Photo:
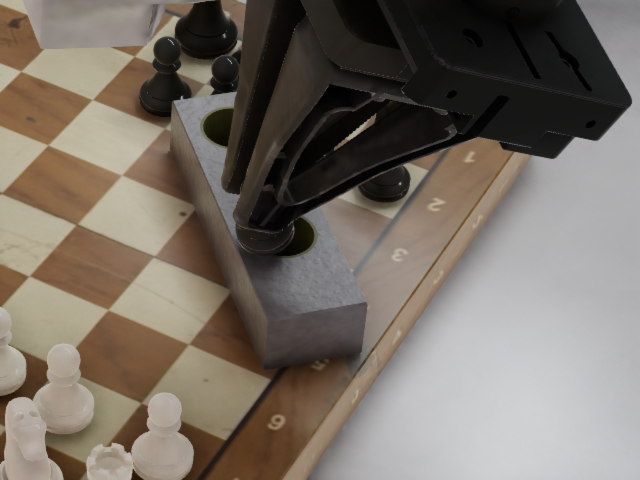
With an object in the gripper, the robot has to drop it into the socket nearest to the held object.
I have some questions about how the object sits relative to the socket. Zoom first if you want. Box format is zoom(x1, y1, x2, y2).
zoom(160, 150, 350, 340)
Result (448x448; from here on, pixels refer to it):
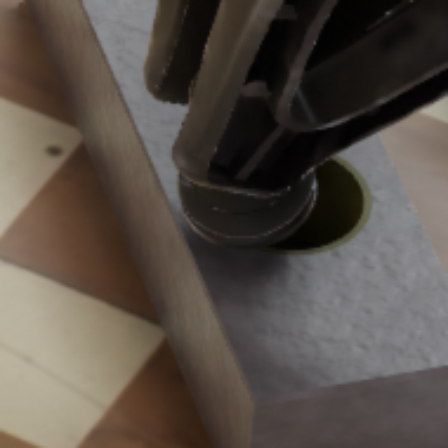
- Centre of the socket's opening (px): (288, 198)
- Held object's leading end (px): (249, 193)
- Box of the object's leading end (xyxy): [182, 136, 317, 251]
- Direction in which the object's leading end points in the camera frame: [0.11, 0.54, 0.83]
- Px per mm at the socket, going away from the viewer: 5.8
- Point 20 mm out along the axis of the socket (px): (300, 69)
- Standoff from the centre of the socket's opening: 4.9 mm
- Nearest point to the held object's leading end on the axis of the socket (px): (291, 167)
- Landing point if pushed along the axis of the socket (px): (247, 224)

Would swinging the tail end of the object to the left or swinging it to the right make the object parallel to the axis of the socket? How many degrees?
Right, 10.2°

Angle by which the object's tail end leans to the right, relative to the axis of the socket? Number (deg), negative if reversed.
-10.2

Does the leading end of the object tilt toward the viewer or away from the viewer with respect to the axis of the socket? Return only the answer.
Away

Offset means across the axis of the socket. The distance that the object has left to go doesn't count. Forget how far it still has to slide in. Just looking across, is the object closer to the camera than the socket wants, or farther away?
closer
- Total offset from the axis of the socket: 6.9 mm
